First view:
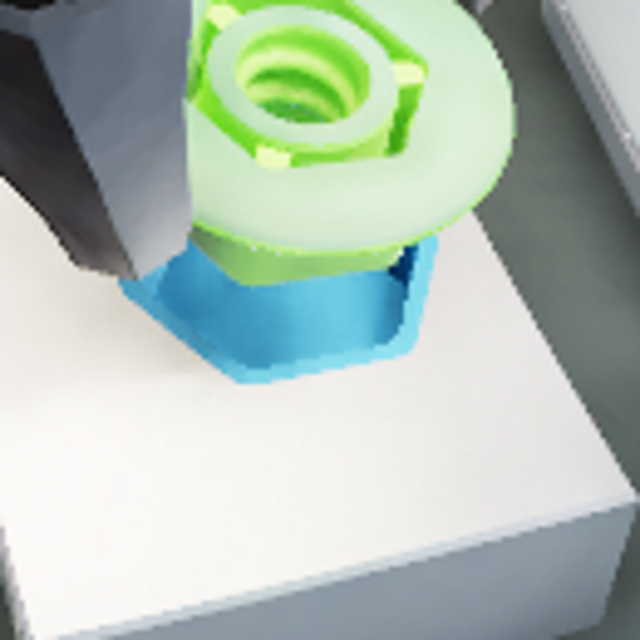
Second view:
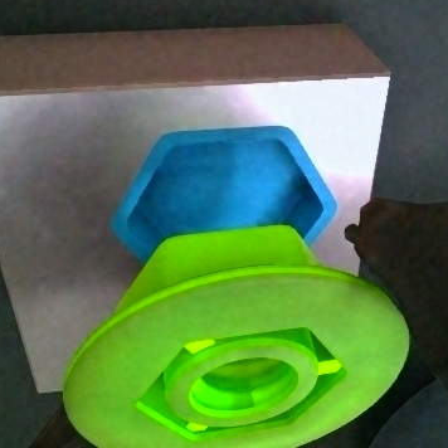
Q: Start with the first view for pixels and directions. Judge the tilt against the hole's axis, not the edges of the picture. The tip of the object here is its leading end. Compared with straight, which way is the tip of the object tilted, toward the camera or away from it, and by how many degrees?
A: Away from the camera, 6°
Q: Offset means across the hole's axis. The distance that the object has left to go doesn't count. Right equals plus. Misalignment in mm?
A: -0.7 mm
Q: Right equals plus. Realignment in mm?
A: 0.7 mm
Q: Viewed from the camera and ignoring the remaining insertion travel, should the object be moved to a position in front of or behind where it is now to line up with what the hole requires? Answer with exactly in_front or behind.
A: behind
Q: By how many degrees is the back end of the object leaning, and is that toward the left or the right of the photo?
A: 4°, toward the right.
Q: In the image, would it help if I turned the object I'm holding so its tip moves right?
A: Yes
